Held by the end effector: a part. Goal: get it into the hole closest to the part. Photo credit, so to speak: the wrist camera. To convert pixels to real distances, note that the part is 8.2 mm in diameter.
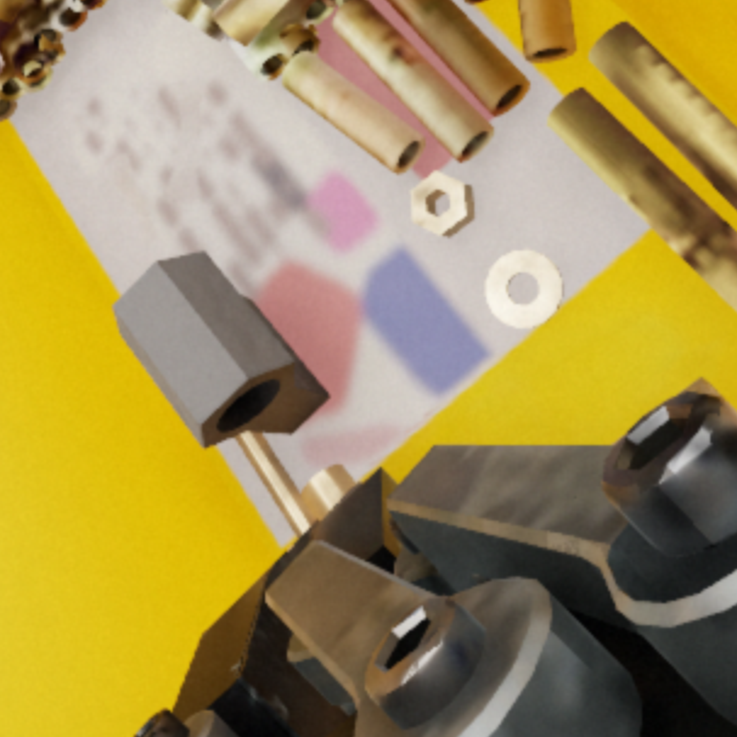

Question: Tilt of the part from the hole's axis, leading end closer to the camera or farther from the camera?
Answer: Farther
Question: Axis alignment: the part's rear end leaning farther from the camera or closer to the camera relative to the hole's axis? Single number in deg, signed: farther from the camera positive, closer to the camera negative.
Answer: -8
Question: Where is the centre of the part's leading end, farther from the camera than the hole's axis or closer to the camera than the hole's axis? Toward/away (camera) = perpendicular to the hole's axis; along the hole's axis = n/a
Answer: Farther
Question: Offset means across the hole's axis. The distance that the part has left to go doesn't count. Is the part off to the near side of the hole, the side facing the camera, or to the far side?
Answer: far
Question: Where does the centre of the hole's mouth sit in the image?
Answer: (249, 406)
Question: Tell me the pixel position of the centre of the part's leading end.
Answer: (322, 481)
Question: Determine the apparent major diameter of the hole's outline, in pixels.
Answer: 79 px
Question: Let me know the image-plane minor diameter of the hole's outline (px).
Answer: 26 px
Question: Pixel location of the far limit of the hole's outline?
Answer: (256, 415)
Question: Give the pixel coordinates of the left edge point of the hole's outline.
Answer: (217, 431)
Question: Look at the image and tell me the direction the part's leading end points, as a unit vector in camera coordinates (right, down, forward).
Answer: [-0.57, -0.64, 0.52]
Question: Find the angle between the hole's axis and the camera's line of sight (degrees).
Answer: 71°
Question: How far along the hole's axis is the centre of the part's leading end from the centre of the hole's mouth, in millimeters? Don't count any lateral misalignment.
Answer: 14.9 mm
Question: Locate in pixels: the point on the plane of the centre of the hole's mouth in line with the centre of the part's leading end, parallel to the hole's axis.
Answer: (267, 411)
